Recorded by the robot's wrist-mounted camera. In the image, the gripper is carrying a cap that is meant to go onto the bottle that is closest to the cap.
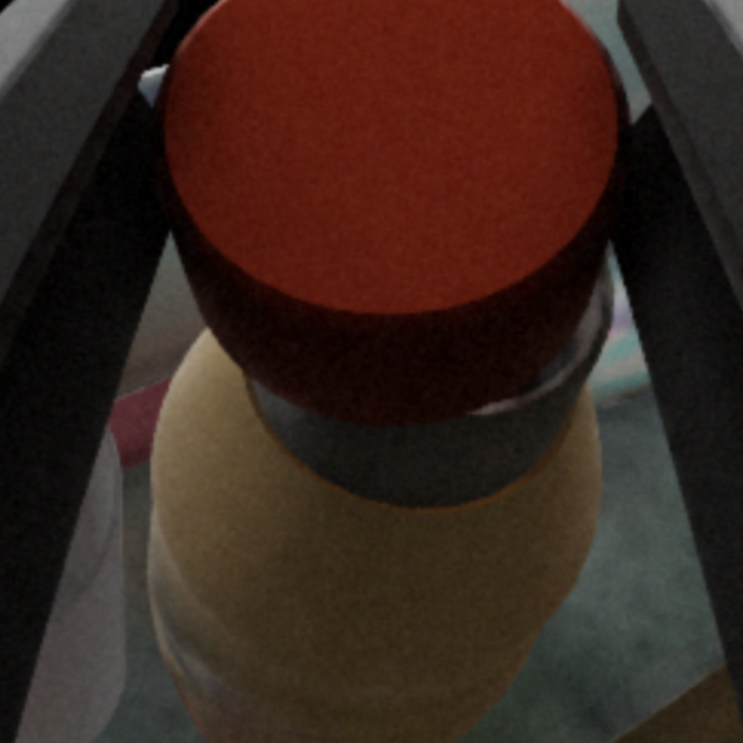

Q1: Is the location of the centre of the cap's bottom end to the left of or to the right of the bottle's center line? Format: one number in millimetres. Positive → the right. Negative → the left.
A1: -5.6
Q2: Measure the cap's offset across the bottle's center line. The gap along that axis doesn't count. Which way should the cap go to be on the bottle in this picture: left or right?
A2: right
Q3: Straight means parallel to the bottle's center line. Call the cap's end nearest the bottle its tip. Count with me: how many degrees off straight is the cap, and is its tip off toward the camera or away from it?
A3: 11 degrees, away from the camera.
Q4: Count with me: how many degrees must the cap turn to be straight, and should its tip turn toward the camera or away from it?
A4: 11 degrees, toward the camera.
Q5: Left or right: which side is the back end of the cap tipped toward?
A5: Left
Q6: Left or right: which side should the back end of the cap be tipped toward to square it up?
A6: Right
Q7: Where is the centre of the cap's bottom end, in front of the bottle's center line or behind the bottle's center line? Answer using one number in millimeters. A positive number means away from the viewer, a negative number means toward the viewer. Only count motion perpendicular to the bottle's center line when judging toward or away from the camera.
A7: -1.2
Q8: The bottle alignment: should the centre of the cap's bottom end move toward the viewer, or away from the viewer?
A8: away
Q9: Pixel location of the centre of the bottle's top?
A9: (441, 266)
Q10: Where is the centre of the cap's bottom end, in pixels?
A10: (392, 228)
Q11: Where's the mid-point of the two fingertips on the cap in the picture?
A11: (395, 84)
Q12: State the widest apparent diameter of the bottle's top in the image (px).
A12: 359
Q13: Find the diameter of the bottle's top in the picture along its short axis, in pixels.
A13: 283
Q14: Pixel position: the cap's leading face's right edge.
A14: (598, 274)
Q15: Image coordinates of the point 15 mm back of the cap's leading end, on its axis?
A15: (391, 141)
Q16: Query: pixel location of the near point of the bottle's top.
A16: (400, 417)
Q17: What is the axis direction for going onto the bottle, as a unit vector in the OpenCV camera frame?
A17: [-0.21, 0.64, 0.74]
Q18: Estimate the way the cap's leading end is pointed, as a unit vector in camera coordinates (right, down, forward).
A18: [-0.05, 0.52, 0.85]
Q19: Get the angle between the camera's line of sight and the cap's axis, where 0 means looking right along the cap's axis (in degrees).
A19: 29
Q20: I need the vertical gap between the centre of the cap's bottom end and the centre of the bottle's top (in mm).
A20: 5.0
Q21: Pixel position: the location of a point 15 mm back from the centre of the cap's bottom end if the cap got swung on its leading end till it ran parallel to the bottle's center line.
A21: (420, 120)
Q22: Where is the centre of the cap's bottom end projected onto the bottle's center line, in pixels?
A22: (451, 235)
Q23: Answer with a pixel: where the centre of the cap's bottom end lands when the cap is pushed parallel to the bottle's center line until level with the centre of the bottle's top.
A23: (384, 259)
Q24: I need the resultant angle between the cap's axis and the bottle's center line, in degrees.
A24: 13
